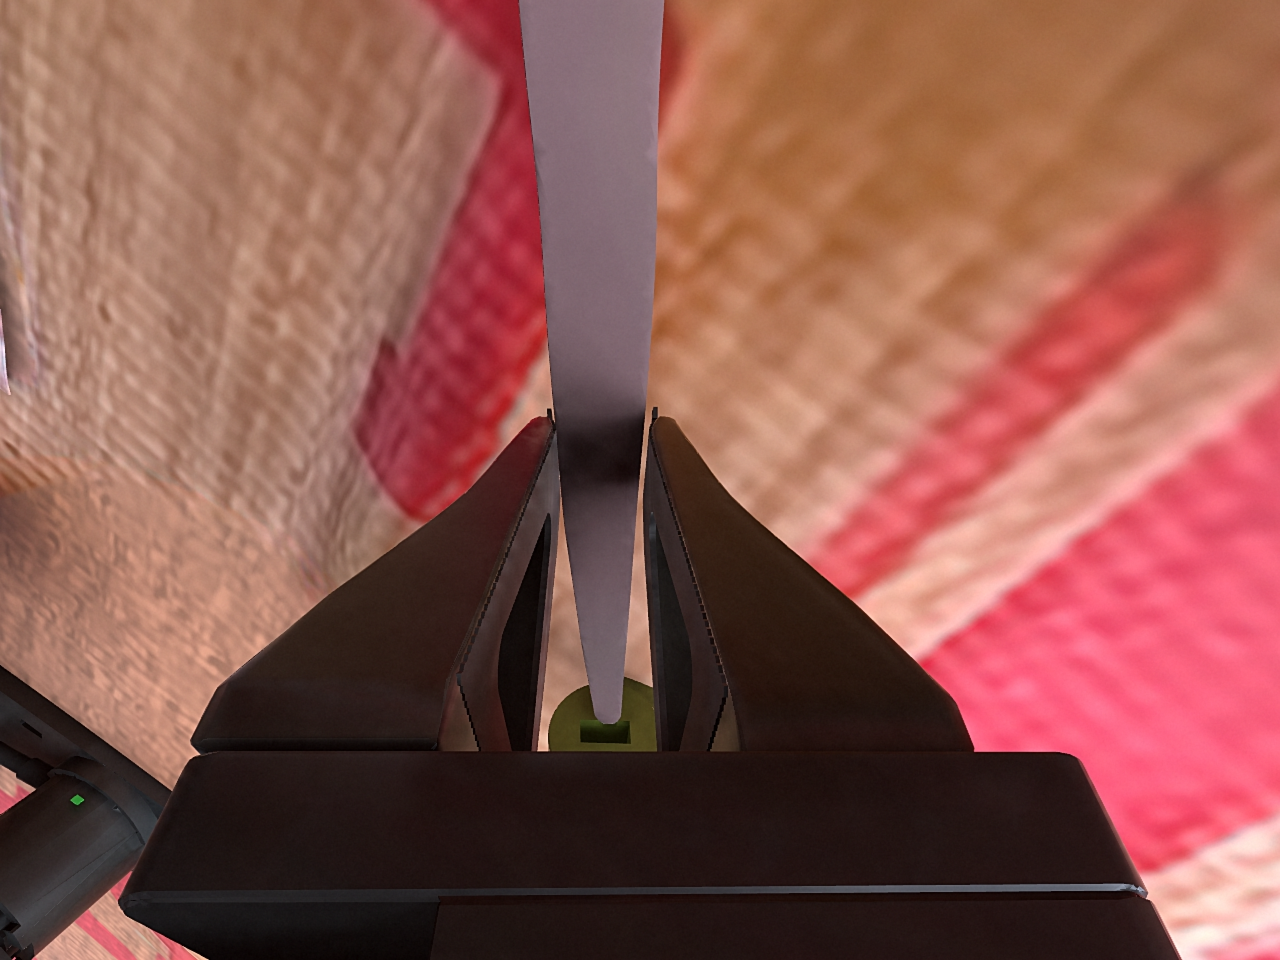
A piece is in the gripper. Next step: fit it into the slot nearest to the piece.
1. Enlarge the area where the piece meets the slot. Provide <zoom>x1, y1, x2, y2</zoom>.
<zoom>550, 640, 680, 770</zoom>
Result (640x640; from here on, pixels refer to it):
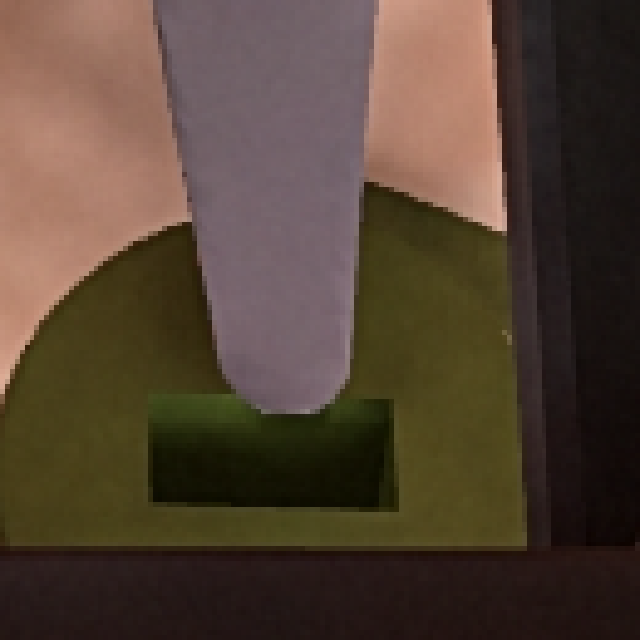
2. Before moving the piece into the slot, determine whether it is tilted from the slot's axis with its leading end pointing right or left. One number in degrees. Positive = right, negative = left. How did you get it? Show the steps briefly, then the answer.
Leading end at [284, 410]
20 mm back along its center line: [281, 142]
If it were straight, that would be at [304, 189]
The difference has a component of 26.9 px left
At about 20.95 px/mm, that's 26.9 / 20.95 = 1.3 mm
Its rear end leans asin(1.3 / 20) = 4° that way, so its leading end points right
Final answer: 4
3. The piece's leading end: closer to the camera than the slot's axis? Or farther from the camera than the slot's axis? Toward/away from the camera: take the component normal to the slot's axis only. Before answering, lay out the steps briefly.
Leading end at [284, 410], slot at [272, 450]
Gap along the axis ≈ 0.7 mm
Pushed straight in, it lands at [284, 417]
Its miss has a component of 34.0 px farther from the camera
Scale that way ≈ 18.22 px/mm
Offset = 34.0 / 18.22 = 1.9 mm
Final answer: farther
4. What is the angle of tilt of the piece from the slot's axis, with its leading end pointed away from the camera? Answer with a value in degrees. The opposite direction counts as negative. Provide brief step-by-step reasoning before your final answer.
Leading end at [284, 410]
20 mm back along its center line: [281, 142]
If it were straight, that would be at [304, 189]
The difference has a component of 48.1 px farther from the camera
At about 18.25 px/mm, that's 48.1 / 18.25 = 2.6 mm
Its rear end leans asin(2.6 / 20) = 7° that way, so its leading end points closer to the camera
Final answer: -7
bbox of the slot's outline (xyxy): [141, 391, 398, 511]
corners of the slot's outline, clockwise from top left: [148, 391], [398, 399], [398, 511], [141, 503]
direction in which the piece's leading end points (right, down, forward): [-0.02, 0.84, 0.54]
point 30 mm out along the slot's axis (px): [301, 108]
